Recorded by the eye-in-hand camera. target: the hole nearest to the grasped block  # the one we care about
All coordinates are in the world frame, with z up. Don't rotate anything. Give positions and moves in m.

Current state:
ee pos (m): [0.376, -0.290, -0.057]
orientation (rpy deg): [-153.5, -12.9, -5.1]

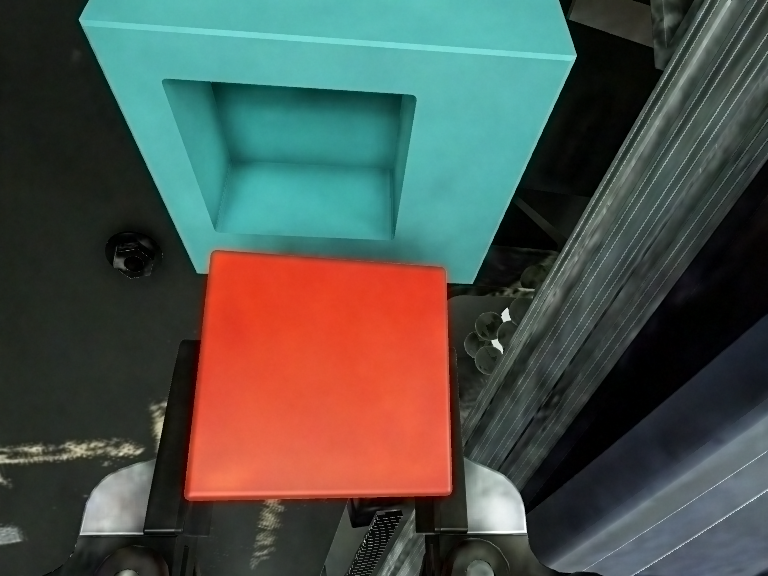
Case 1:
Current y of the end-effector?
-0.290 m

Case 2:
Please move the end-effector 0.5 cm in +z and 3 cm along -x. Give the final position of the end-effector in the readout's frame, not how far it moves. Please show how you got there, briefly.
Now at [0.376, -0.290, -0.057]
Move by [-0.030, 0.000, 0.005]
x: 0.376 - 0.030 = 0.346
y: -0.290 + 0.000 = -0.290
z: -0.057 + 0.005 = -0.052
Answer: [0.346, -0.290, -0.052]
